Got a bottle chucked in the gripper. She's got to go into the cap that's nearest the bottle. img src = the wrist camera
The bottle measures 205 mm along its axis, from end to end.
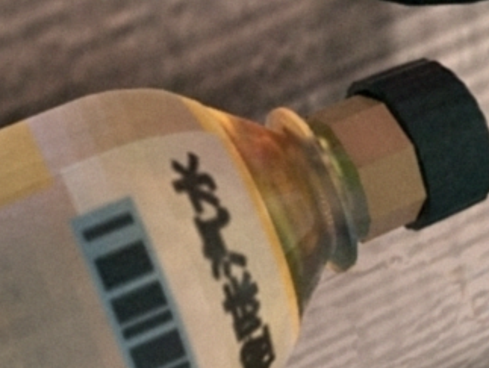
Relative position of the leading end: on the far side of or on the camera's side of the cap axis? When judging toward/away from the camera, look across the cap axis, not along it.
Camera's side

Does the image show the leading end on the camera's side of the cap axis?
Yes

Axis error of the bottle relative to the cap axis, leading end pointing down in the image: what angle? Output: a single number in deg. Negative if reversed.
-1

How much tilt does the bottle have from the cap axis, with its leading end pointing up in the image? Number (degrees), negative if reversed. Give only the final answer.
+1
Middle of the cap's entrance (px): (384, 155)
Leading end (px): (386, 156)
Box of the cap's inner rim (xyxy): [349, 89, 423, 221]
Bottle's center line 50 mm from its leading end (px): (147, 258)
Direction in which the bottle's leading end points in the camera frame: [0.91, -0.36, 0.21]
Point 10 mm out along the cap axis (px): (339, 173)
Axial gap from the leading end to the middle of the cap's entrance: 0.8 mm
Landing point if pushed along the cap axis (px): (389, 155)
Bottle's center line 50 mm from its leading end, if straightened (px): (145, 254)
